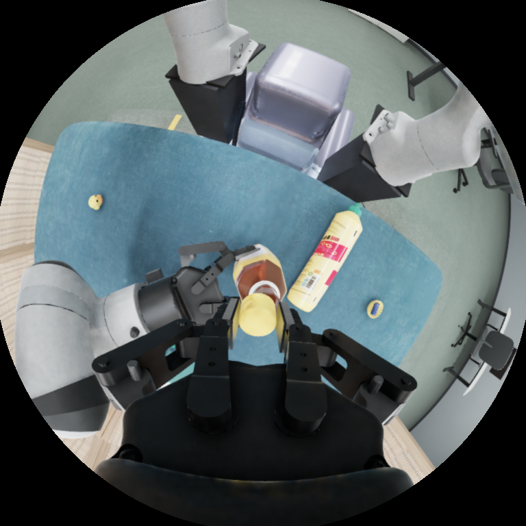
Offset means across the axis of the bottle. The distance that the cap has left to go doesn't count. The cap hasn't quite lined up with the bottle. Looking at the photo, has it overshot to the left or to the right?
It has overshot to the left.
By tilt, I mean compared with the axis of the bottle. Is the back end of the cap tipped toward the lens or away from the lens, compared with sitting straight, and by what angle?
Away from the lens, 10°
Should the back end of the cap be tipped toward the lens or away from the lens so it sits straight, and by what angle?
Toward the lens, 10°
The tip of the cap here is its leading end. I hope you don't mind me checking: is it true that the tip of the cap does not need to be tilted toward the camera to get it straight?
Yes
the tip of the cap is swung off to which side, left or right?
right
